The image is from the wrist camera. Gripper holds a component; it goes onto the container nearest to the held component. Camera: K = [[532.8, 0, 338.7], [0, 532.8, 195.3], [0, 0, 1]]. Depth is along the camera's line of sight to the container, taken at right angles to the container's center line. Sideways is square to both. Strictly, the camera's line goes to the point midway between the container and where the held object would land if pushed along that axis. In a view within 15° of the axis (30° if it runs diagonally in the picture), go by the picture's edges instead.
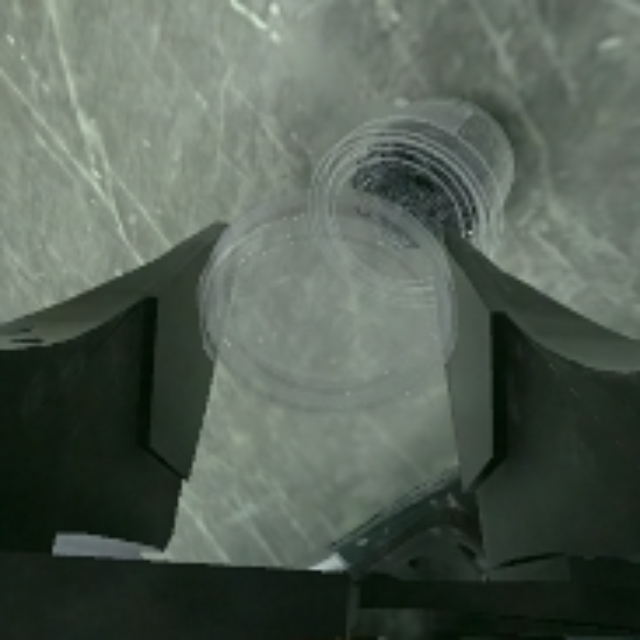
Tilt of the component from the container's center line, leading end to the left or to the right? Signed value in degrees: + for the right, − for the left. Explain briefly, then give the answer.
Leading end at [328, 293]
10 mm back along its center line: [326, 321]
If it were straight, that would be at [309, 317]
The difference has a component of 15.7 px to the right
At about 4.46 px/mm, that's 15.7 / 4.46 = 3.5 mm
Its tail end leans asin(3.5 / 10) = 20° that way, so its leading end points to the left
Answer: -20
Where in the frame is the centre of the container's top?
[394, 224]
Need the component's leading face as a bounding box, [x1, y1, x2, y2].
[207, 186, 451, 381]
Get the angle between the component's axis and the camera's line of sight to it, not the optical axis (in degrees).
39°
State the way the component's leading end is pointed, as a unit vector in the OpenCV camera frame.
[0.05, -0.47, 0.88]
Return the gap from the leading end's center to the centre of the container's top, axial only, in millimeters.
39.6 mm
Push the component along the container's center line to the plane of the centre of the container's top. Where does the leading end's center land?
[387, 222]
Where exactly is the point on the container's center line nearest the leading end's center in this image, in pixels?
[336, 296]
